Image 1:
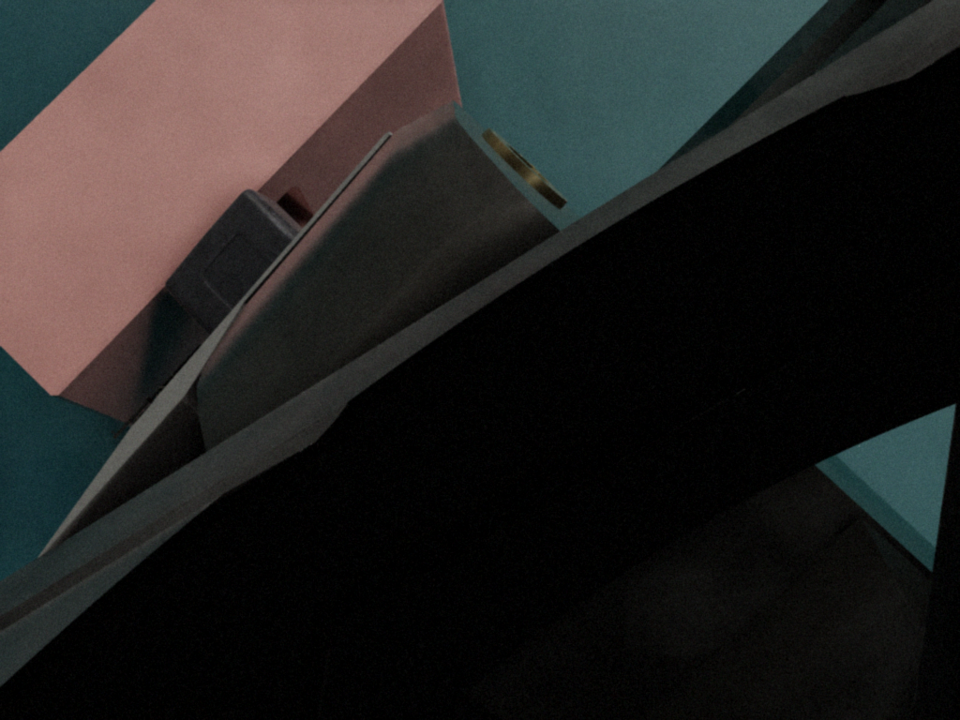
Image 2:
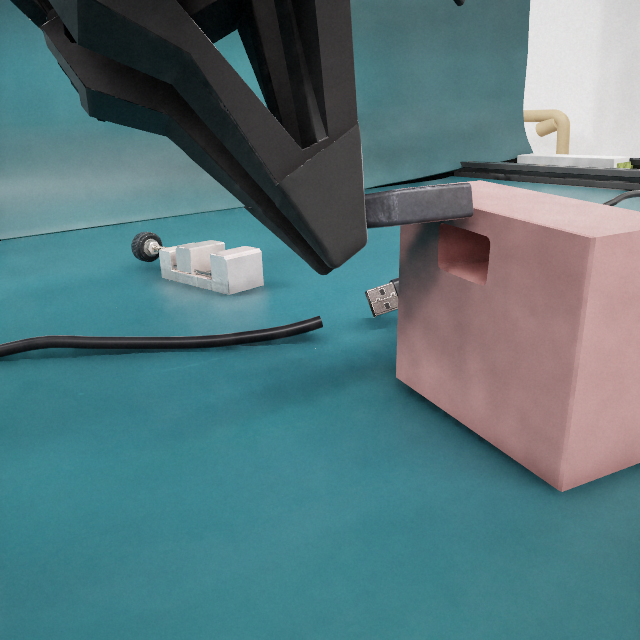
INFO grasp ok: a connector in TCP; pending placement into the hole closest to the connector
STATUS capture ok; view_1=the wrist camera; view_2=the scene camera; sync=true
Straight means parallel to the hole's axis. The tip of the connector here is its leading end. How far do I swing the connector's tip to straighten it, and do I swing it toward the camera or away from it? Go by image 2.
3°, away from the camera

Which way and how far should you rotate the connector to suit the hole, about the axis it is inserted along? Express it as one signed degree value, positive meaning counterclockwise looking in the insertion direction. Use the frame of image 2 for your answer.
-14°

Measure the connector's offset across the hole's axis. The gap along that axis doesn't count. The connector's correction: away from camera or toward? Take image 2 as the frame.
Away from the camera.

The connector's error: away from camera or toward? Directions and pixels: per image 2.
Toward the camera.

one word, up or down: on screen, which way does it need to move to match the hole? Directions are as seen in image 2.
down

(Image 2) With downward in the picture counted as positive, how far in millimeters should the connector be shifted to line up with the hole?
+14.2 mm
